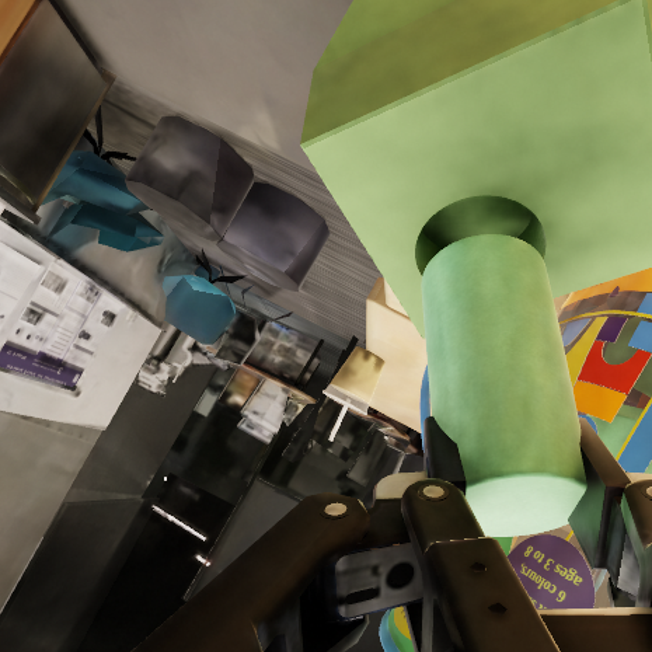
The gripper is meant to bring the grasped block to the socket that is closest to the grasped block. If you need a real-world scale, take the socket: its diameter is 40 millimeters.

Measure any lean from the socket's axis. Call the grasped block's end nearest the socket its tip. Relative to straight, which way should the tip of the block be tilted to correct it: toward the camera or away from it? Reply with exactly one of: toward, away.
away
